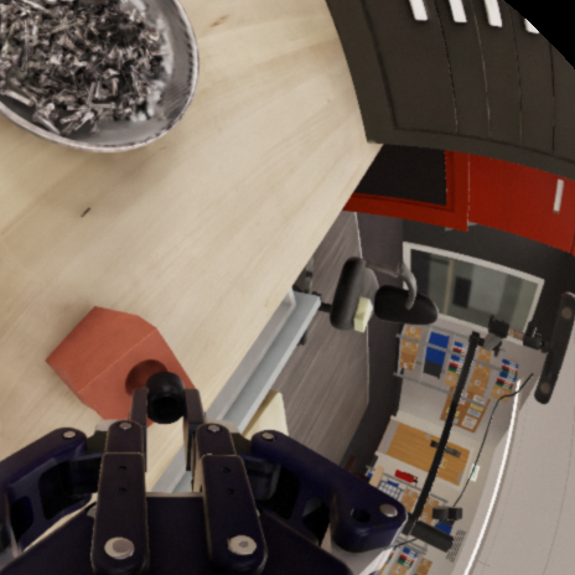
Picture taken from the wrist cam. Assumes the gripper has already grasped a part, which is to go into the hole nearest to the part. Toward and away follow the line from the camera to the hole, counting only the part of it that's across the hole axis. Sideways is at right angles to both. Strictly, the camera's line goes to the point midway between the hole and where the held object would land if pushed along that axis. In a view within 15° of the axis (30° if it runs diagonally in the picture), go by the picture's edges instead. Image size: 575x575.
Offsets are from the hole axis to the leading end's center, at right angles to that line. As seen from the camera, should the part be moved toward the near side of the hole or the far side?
near
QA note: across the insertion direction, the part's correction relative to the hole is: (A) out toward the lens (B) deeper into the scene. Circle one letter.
A
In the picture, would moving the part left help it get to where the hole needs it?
Yes
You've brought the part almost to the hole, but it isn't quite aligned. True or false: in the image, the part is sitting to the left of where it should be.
False
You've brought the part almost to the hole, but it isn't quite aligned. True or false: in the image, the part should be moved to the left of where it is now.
True
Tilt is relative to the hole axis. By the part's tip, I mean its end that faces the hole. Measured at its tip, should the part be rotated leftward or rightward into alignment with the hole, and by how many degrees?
Leftward, 20.3°
